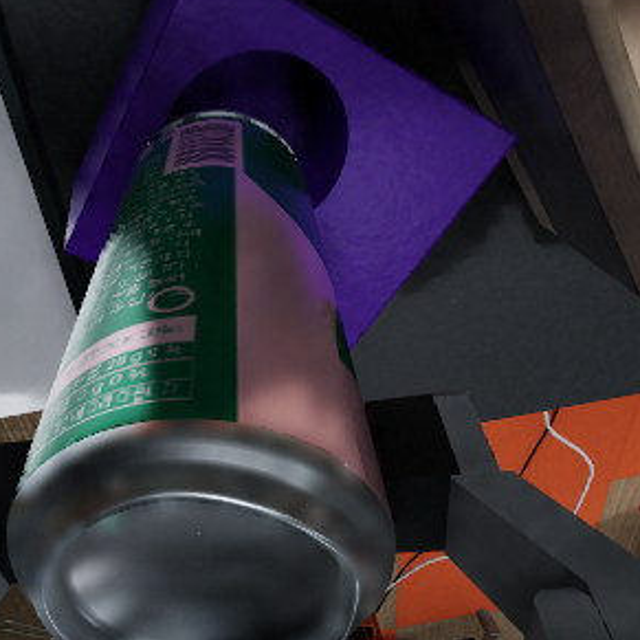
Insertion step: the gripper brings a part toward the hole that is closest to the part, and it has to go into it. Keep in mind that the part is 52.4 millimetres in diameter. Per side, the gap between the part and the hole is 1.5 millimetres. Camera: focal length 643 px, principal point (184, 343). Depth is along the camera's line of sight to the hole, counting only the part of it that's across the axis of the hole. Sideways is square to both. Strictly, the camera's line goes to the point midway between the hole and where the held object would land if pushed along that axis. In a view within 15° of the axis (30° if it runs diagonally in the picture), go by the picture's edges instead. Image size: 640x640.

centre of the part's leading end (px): (216, 197)
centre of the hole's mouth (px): (255, 151)
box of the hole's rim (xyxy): [161, 50, 348, 236]
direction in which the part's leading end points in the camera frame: [0.06, -0.57, 0.82]
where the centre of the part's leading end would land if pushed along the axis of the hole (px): (214, 190)
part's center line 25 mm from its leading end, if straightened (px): (227, 236)

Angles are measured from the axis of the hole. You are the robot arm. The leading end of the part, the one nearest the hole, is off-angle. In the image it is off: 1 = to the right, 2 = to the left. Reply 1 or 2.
1

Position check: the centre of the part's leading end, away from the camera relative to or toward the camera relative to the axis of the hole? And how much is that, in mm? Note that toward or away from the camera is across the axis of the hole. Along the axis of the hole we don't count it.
6.4 mm away

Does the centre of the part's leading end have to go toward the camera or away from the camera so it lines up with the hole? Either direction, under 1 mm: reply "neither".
toward

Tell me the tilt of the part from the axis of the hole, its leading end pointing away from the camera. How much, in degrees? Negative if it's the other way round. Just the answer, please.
4

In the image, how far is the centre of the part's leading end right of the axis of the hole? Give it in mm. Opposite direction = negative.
-15.2

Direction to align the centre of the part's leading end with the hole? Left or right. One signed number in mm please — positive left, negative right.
-15.2
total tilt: 8 degrees
